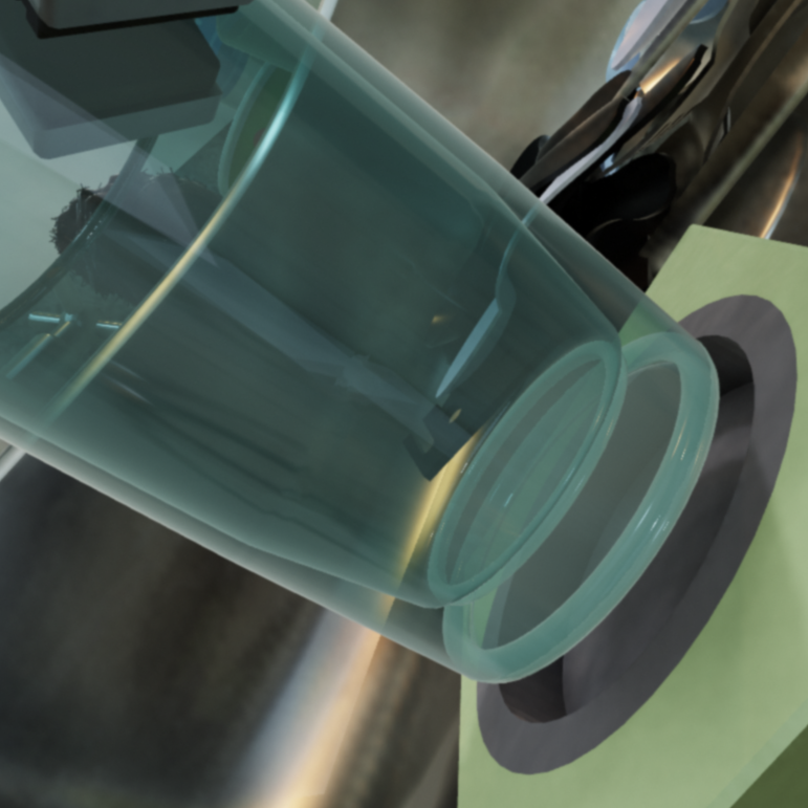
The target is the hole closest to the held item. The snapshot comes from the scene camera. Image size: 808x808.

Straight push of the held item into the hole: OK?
No. Tilt the held item's rear end 5 degrees toward the bottom of the picture and 4 degrees to the far side, pivoting on its leading end. Then push it straight in.
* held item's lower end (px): (576, 507)
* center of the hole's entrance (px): (604, 518)
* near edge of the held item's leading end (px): (664, 558)
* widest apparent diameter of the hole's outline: 433 px
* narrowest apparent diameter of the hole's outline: 167 px
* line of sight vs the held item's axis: 68 degrees
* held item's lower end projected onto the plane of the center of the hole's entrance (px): (602, 521)
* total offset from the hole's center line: 1 mm
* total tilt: 6 degrees
